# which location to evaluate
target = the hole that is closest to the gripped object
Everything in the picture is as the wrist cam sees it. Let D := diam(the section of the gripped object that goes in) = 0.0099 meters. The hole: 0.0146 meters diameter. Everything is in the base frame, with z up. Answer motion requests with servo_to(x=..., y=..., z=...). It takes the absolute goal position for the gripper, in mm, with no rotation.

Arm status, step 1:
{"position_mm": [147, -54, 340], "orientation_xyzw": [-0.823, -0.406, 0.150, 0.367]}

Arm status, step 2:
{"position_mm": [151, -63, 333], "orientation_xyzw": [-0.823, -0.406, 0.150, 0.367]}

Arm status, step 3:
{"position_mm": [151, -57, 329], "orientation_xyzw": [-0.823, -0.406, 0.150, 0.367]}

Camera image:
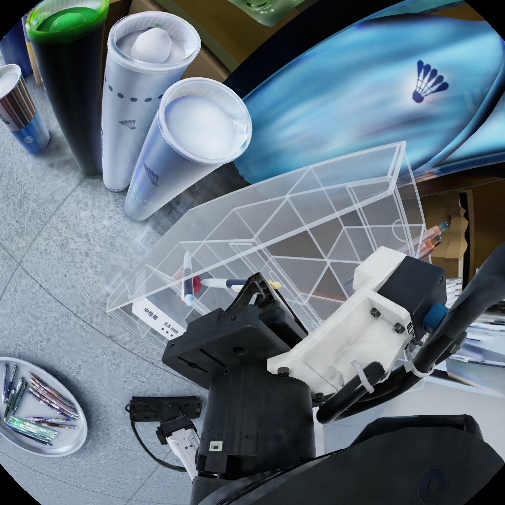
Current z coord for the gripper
329 mm

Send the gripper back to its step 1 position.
servo_to(x=147, y=-54, z=340)
